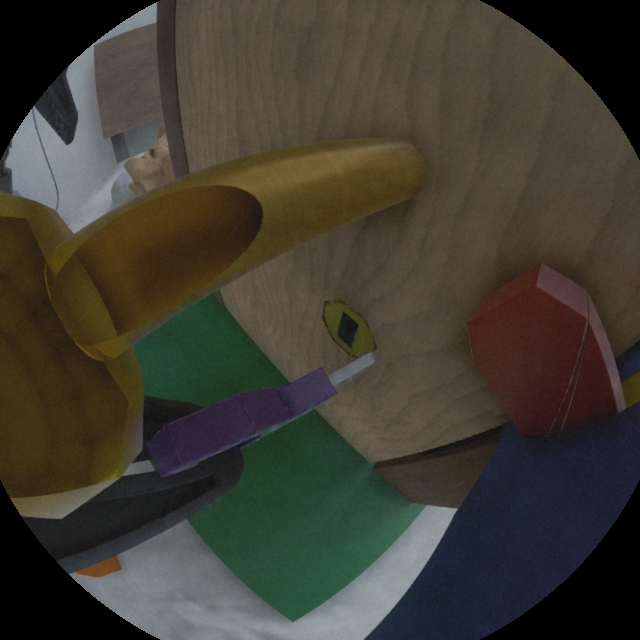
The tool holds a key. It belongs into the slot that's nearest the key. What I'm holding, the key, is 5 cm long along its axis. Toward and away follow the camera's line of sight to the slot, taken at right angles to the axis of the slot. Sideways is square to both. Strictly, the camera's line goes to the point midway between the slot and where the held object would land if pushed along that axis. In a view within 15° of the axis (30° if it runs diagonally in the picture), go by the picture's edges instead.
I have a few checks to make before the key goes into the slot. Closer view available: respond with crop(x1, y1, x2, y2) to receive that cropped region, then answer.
crop(250, 250, 480, 480)
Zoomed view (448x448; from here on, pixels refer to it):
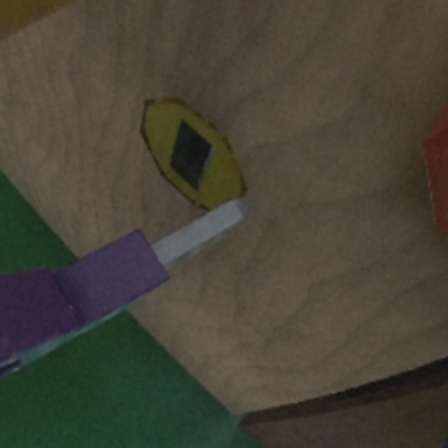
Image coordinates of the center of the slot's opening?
(189, 157)
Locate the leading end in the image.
(236, 213)
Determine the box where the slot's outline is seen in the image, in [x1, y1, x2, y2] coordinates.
[173, 124, 211, 186]
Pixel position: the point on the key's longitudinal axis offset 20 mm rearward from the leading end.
(101, 289)
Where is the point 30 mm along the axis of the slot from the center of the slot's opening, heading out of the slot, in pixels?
(14, 295)
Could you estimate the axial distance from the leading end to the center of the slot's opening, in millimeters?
3.0
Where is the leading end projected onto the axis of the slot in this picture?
(174, 169)
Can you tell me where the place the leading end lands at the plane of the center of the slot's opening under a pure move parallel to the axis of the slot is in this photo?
(250, 198)
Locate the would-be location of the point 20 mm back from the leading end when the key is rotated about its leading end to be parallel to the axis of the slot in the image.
(119, 319)
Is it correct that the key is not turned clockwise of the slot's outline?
No
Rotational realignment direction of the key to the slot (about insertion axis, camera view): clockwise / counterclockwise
counterclockwise
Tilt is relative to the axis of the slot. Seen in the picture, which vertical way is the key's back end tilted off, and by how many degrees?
Up, 11.3°
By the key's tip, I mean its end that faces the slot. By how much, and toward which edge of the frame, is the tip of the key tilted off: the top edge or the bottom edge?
11.3° toward the bottom edge
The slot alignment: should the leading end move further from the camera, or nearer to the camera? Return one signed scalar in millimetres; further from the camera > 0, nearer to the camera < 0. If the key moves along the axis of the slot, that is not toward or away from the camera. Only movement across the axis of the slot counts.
4.9
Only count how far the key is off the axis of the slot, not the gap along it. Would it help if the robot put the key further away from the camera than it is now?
Yes
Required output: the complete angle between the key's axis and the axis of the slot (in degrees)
12.1
